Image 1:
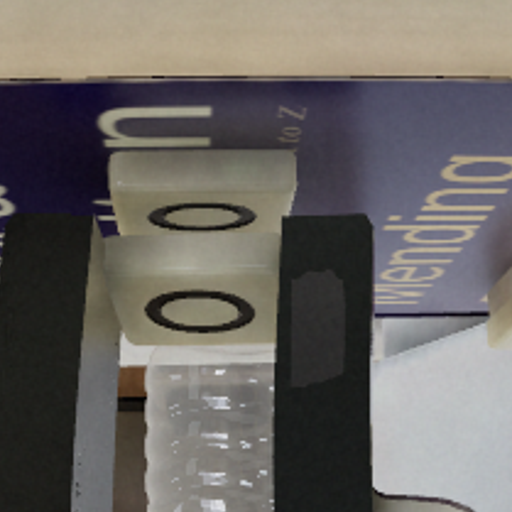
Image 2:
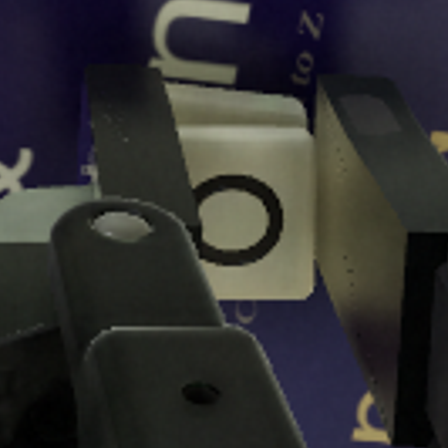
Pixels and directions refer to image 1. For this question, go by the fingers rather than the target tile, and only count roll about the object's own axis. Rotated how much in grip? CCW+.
+2°
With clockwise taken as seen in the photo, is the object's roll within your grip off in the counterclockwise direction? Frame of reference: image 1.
Yes
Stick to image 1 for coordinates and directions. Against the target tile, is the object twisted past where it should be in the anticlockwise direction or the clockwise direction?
anticlockwise
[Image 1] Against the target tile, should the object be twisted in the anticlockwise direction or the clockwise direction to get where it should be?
clockwise
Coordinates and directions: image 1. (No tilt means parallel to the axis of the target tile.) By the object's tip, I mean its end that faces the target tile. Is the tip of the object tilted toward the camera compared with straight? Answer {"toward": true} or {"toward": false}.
{"toward": false}
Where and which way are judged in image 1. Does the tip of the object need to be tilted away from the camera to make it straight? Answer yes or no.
no
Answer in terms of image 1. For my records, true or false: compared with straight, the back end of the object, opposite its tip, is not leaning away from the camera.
True
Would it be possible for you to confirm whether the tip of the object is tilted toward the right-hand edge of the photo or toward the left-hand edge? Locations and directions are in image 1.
It is tilted toward the right-hand edge.
